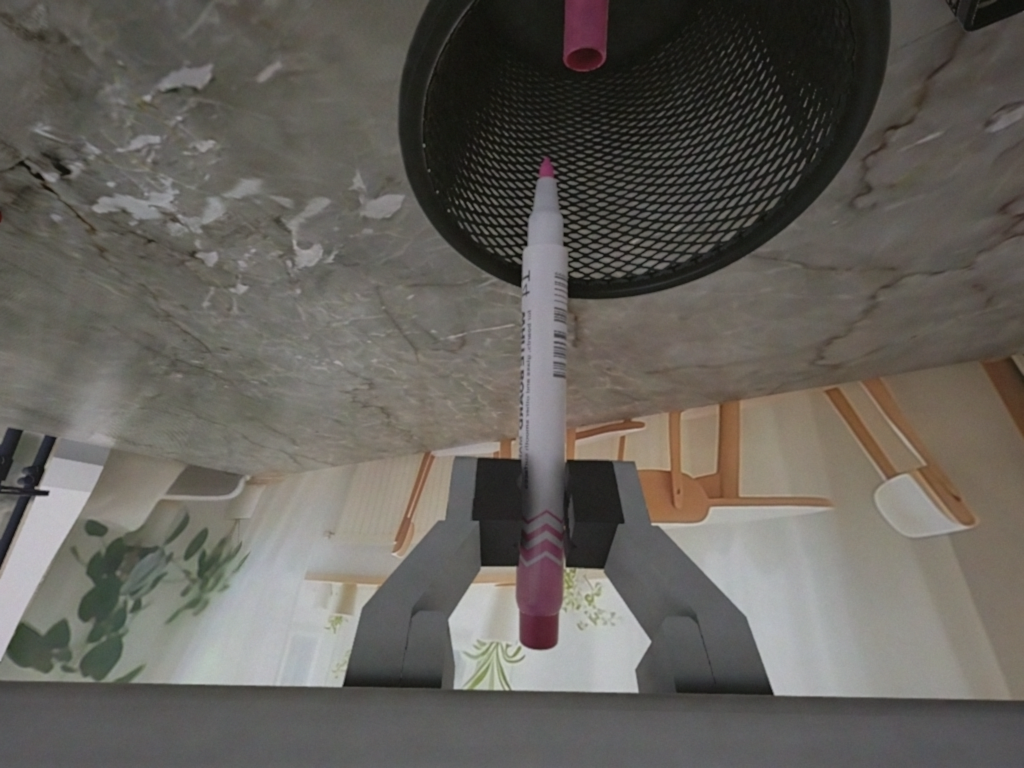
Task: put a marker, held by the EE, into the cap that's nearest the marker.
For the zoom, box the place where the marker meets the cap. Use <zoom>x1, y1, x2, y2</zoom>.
<zoom>420, 0, 820, 400</zoom>
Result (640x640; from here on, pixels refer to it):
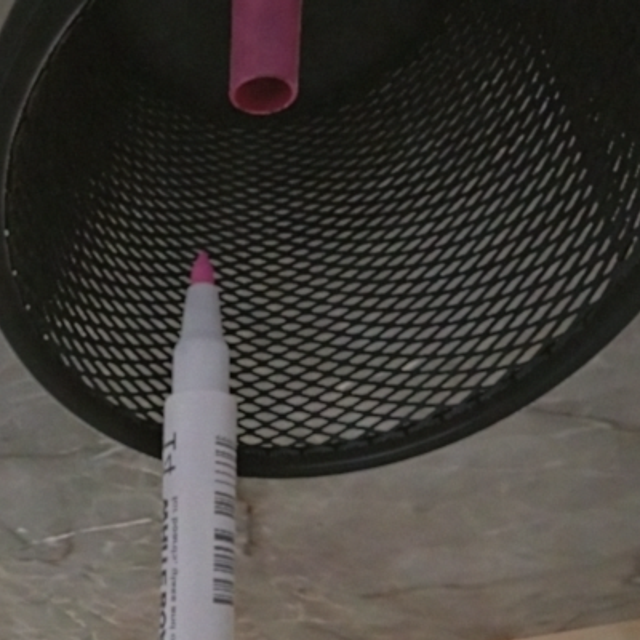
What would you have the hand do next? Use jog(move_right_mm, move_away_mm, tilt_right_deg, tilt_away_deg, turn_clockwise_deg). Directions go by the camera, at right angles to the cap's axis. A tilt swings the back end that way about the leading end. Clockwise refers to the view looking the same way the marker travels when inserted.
jog(8.5, 7.9, -1, 11, 0)
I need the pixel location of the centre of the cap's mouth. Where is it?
(263, 94)
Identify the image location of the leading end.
(203, 253)
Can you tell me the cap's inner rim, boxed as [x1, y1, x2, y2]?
[234, 76, 292, 111]
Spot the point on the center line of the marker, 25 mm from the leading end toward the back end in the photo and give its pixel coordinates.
(200, 408)
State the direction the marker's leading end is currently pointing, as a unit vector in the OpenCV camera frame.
[0.02, -0.99, 0.11]
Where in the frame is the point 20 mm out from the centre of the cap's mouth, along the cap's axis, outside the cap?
(257, 224)
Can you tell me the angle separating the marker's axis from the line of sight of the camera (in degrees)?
57.6
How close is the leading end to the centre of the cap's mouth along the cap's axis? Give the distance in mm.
27.6 mm
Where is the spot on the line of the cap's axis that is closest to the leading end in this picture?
(255, 272)
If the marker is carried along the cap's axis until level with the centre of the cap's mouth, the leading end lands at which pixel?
(209, 64)
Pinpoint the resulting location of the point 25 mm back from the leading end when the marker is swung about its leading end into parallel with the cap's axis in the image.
(197, 417)
